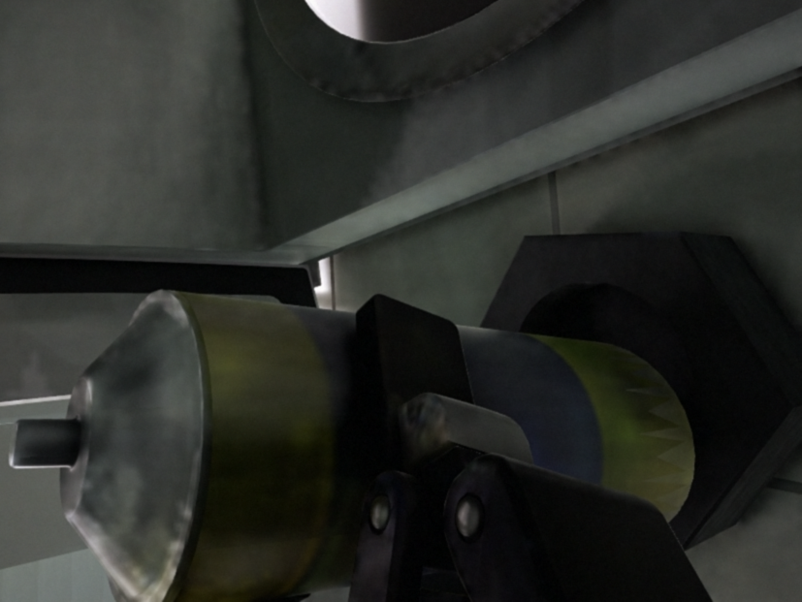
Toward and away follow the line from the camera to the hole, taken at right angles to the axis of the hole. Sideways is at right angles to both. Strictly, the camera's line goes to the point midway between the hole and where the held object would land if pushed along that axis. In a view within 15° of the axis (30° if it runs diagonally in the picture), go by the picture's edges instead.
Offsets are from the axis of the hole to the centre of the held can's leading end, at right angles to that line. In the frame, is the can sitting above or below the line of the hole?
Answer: Below
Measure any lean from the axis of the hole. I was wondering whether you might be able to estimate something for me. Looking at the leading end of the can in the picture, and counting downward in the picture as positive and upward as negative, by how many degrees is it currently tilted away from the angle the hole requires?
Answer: +7.4°
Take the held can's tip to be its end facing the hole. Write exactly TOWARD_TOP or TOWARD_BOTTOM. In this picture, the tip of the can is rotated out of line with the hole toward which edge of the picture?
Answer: TOWARD_BOTTOM
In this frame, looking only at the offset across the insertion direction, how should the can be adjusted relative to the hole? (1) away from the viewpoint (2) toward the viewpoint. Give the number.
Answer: 1
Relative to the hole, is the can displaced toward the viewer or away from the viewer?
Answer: Toward the viewer
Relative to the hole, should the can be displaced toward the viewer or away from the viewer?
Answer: Away from the viewer
